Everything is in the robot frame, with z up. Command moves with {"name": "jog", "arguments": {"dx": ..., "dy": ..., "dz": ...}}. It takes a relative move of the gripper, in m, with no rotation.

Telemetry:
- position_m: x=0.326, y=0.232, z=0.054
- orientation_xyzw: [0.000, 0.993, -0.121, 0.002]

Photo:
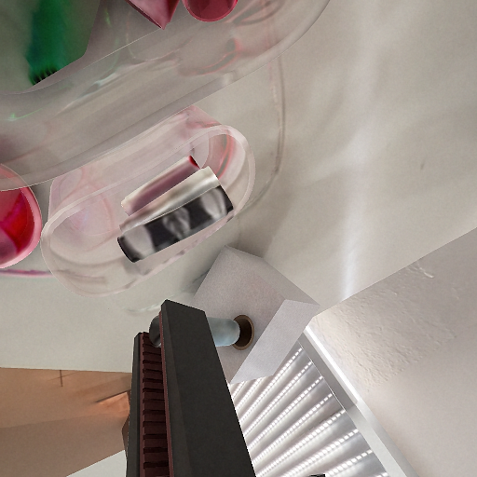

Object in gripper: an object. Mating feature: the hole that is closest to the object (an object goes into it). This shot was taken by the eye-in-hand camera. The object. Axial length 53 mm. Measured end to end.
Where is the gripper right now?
x=0.326, y=0.232, z=0.054
